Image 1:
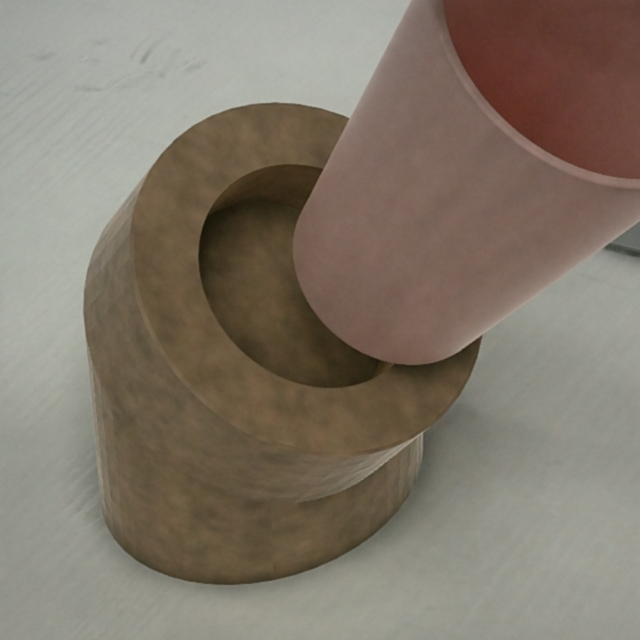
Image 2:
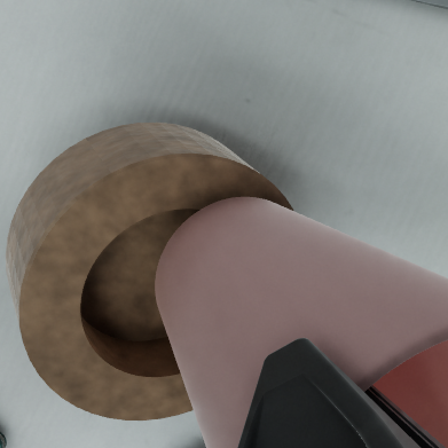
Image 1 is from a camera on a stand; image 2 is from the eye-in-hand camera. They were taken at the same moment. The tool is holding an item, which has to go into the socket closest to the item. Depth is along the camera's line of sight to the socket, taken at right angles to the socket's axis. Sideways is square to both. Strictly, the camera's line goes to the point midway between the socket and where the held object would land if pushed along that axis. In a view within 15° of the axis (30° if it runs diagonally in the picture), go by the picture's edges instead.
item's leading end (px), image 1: (389,271)
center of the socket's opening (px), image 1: (312,274)
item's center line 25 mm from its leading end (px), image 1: (425,229)
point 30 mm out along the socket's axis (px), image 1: (354,231)
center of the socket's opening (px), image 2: (175,296)
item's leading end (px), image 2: (234,274)
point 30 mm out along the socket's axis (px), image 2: (204,339)
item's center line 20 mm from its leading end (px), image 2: (255,296)
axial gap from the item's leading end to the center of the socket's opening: 4.2 mm
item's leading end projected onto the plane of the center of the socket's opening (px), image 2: (229,269)
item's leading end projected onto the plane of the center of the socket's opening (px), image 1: (383,276)
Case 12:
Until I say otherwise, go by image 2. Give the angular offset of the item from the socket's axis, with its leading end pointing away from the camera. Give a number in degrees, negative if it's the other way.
4.3
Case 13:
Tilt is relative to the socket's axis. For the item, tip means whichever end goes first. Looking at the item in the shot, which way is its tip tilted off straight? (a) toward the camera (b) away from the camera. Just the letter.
b
